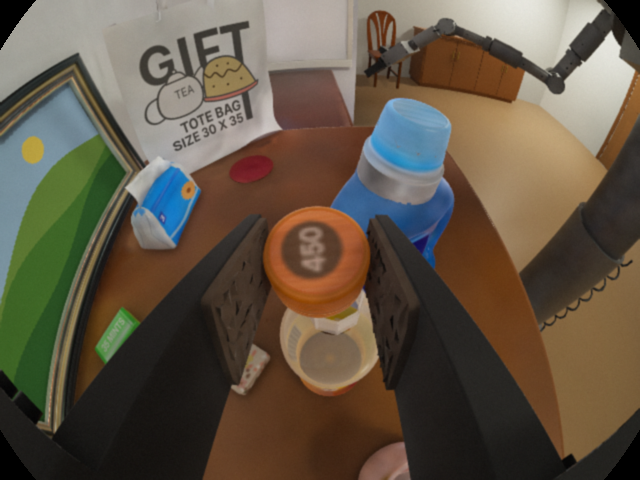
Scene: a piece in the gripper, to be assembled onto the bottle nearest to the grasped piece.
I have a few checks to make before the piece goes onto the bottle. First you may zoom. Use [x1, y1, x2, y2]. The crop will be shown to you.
[220, 180, 410, 370]
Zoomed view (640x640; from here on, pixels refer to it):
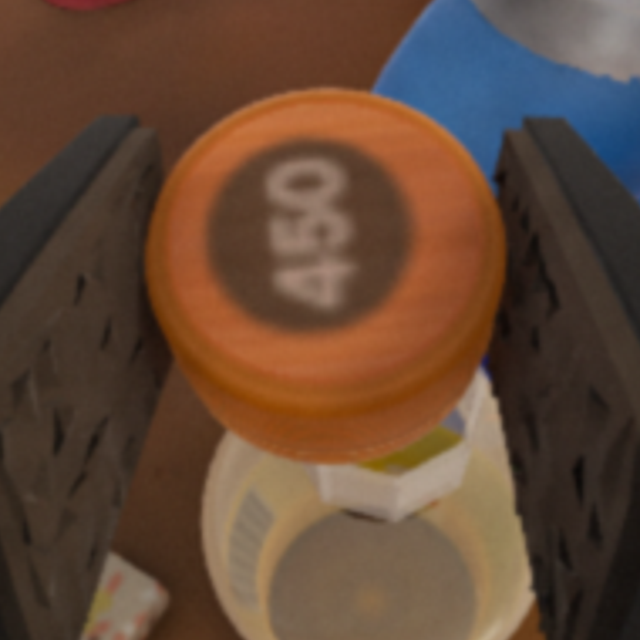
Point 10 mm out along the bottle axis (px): (387, 354)
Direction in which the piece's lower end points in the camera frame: [0.03, 0.48, 0.88]
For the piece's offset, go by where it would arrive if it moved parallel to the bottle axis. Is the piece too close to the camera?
Yes.
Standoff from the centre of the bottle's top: 24 mm
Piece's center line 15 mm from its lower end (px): (324, 250)
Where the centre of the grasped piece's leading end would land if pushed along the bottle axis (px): (337, 405)
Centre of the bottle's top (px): (385, 389)
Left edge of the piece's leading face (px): (178, 312)
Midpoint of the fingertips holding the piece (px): (329, 243)
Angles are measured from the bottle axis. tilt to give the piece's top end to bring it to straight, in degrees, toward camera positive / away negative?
-9°
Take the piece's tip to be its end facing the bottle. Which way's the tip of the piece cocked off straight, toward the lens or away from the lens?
Away
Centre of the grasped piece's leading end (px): (331, 312)
